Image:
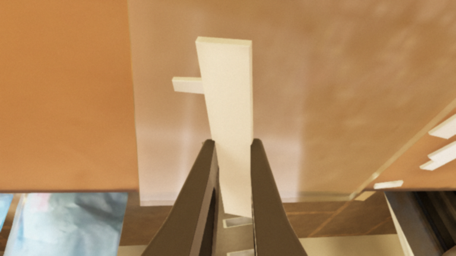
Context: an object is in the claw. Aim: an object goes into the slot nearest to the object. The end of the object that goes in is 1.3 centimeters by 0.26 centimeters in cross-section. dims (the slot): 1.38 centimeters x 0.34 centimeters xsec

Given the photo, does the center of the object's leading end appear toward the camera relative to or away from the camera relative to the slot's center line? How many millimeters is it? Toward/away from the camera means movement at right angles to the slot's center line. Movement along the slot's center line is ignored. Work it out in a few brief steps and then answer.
Leading end at (239, 213), slot at (241, 221)
Gap along the axis ≈ 2.5 mm
Pushed straight in, it lands at (239, 215)
Its miss has a component of 6.0 px away from the camera
Scale that way ≈ 2.18 px/mm
Offset = 6.0 / 2.18 = 2.8 mm
Final answer: Away, 2.8 mm

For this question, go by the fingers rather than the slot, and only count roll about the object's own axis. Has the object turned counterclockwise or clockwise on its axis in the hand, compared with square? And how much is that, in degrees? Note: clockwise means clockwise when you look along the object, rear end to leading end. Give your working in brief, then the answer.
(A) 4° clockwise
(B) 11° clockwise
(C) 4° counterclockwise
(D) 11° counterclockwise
Across its leading end, its midline runs from (225, 210) to (253, 215)
Square in the fingers, that would run from (224, 213) to (253, 213)
So it's rolled about 11° clockwise
Final answer: B

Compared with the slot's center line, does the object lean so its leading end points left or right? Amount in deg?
0°

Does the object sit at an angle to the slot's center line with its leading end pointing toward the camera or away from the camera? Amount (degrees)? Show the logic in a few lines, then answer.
Leading end at (239, 213)
50 mm back along its center line: (230, 139)
If it were straight, that would be at (232, 150)
The difference has a component of 11.2 px away from the camera
At about 2.6 px/mm, that's 11.2 / 2.6 = 4.3 mm
Its rear end leans asin(4.3 / 50) = 5° that way, so its leading end points toward the camera
Final answer: Toward, 5°

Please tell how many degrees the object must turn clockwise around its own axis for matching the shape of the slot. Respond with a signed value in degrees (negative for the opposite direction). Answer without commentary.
-21

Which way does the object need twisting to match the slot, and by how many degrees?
Counterclockwise, 21°
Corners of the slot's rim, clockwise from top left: (225, 219), (255, 215), (257, 222), (226, 227)
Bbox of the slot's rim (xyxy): [225, 215, 257, 227]
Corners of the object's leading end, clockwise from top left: (225, 207), (254, 213), (253, 218), (224, 213)
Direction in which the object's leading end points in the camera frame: [0.08, 0.68, 0.73]
